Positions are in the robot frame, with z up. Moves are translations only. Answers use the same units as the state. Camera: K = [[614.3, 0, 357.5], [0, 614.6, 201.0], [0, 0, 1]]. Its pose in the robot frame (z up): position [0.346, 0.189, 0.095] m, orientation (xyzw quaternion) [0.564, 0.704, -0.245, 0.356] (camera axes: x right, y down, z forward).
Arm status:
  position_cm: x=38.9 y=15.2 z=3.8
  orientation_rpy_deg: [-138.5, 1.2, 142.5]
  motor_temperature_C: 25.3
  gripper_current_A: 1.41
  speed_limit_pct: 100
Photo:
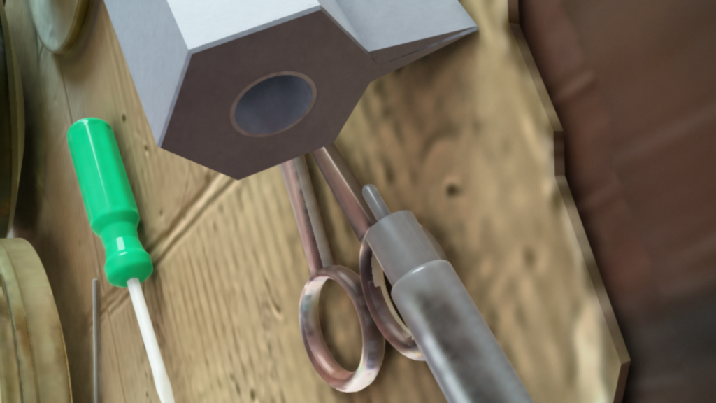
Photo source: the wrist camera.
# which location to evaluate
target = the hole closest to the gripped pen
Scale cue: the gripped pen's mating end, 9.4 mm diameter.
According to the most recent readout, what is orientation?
[-138.5, 1.2, 142.5]
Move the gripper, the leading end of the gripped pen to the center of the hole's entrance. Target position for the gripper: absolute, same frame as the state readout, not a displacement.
x=37.9 y=13.5 z=4.5
